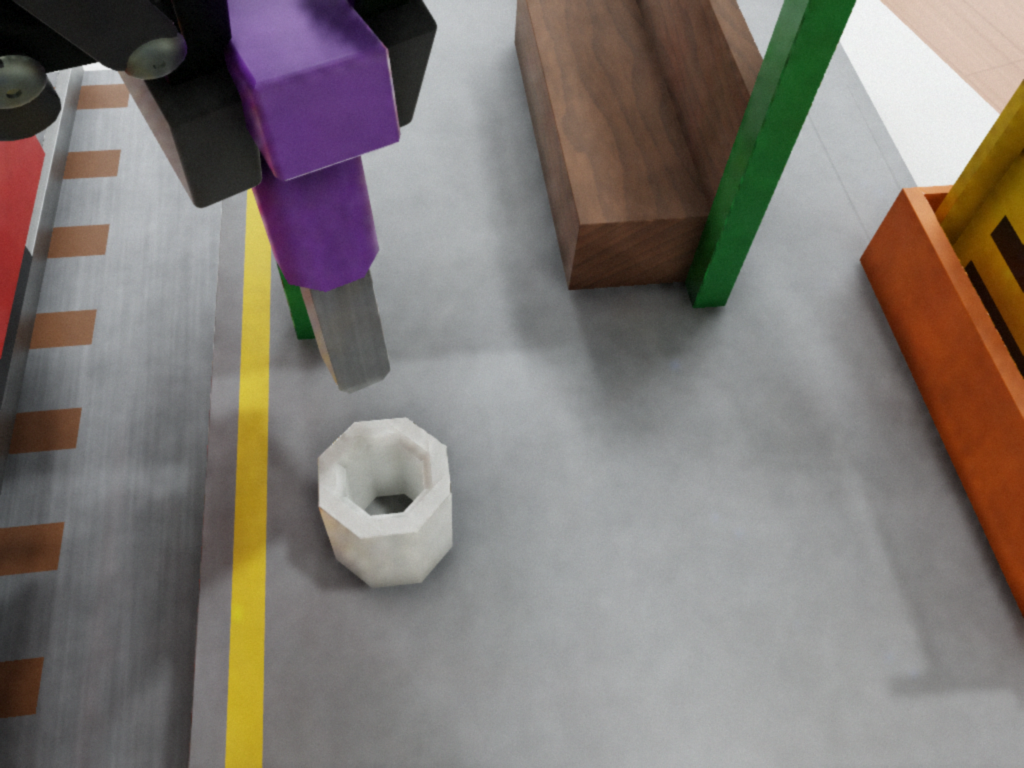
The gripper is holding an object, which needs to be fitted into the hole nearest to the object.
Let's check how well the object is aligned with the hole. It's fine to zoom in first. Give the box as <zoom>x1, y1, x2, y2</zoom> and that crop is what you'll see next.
<zoom>140, 250, 510, 620</zoom>
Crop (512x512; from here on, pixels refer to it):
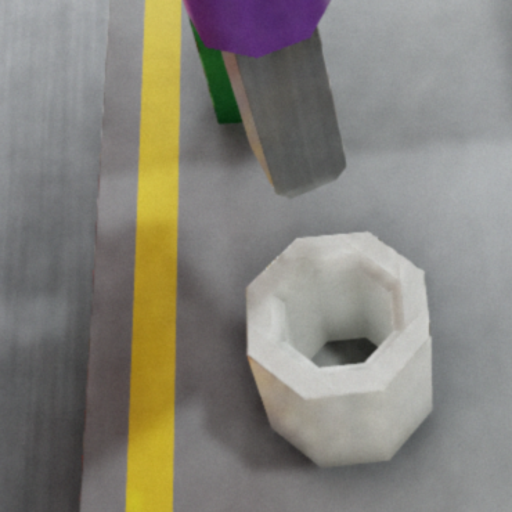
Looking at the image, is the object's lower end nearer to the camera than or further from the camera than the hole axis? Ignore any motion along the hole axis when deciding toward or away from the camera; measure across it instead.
further
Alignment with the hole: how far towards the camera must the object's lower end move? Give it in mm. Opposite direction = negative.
5
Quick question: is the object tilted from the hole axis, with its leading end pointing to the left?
no
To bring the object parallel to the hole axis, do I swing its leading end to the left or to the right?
left
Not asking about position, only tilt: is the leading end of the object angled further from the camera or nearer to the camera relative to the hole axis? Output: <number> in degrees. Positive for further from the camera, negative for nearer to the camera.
-6
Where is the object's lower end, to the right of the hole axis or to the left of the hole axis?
left
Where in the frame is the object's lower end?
x=303, y=172
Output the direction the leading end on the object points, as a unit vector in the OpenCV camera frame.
[0.02, 0.61, 0.79]
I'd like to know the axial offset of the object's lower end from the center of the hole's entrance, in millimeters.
24
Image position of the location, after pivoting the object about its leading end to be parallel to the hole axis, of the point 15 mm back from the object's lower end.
x=287, y=87
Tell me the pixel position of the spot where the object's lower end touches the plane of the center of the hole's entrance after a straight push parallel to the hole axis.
x=322, y=279
